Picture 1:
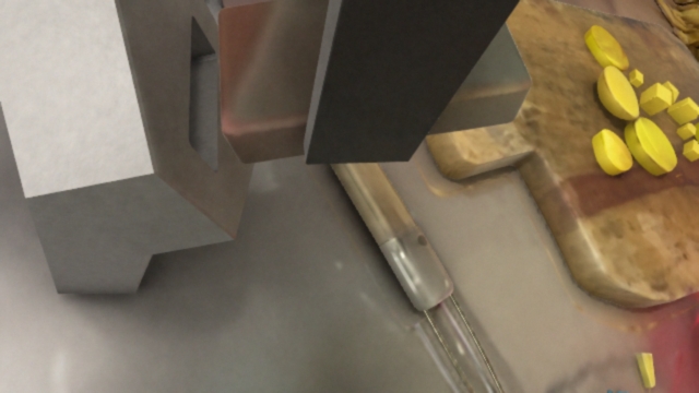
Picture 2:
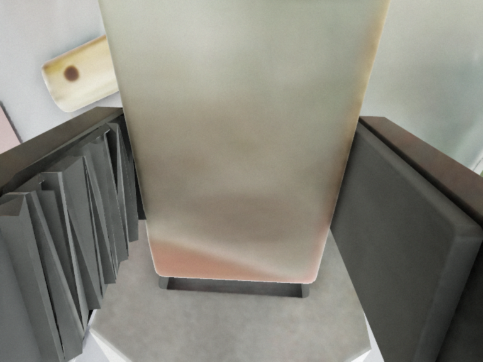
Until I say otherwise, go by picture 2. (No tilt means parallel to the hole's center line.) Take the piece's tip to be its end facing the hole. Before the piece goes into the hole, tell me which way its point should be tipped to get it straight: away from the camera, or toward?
Away
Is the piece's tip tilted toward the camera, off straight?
Yes.
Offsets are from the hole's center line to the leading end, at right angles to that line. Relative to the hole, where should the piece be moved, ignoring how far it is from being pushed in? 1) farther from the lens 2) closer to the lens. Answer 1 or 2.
1
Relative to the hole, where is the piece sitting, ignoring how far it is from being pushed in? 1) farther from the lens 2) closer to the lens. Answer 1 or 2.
2
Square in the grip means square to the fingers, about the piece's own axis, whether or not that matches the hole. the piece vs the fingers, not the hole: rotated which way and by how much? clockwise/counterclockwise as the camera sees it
clockwise, 1.6°
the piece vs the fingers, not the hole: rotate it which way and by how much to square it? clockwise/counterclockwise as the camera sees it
counterclockwise, 1.6°
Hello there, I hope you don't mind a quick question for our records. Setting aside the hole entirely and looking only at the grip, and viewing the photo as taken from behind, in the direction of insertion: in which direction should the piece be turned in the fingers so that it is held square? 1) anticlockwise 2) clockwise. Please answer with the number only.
1
